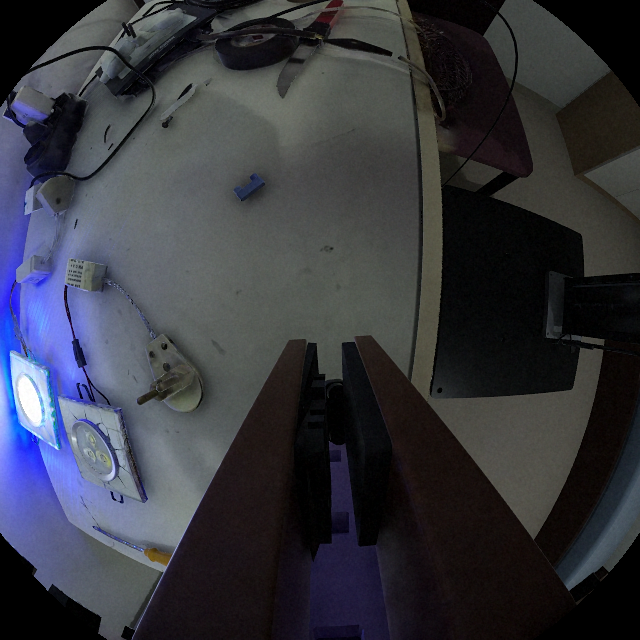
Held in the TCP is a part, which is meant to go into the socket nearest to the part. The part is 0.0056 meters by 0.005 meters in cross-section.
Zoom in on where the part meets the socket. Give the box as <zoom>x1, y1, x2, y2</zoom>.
<zoom>200, 330, 460, 590</zoom>
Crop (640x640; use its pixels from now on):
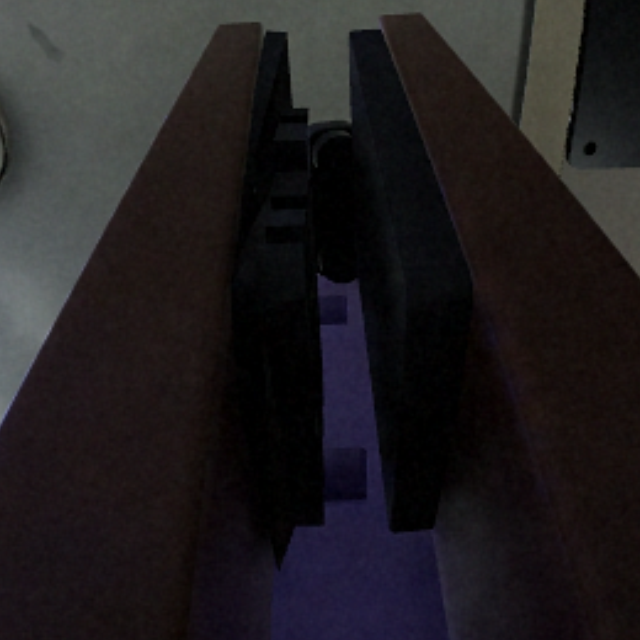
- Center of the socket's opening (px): (327, 474)
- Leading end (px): (339, 274)
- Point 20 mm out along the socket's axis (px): (322, 365)
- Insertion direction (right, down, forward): [0.05, 1.00, 0.05]
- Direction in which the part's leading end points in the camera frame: [0.05, 1.00, 0.06]
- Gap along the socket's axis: 34.1 mm
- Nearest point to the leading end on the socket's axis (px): (318, 267)
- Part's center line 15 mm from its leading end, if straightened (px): (334, 146)
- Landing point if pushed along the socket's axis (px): (344, 482)
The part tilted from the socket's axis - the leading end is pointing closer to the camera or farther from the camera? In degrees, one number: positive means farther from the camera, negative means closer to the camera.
1
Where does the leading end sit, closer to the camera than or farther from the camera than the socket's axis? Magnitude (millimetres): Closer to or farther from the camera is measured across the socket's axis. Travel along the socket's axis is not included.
Closer, 1.9 mm
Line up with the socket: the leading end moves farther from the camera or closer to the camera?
Farther
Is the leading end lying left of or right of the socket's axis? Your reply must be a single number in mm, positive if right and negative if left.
2.3
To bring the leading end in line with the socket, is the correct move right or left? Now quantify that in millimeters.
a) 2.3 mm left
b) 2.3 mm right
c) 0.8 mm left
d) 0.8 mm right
a
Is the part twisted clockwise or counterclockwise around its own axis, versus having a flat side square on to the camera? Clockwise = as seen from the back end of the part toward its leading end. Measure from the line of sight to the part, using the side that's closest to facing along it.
Counterclockwise
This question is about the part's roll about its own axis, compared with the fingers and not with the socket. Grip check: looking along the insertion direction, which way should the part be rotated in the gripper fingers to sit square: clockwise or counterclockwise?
Clockwise
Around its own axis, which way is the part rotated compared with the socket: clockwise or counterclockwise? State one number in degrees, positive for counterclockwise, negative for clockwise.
11
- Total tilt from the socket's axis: 1 deg
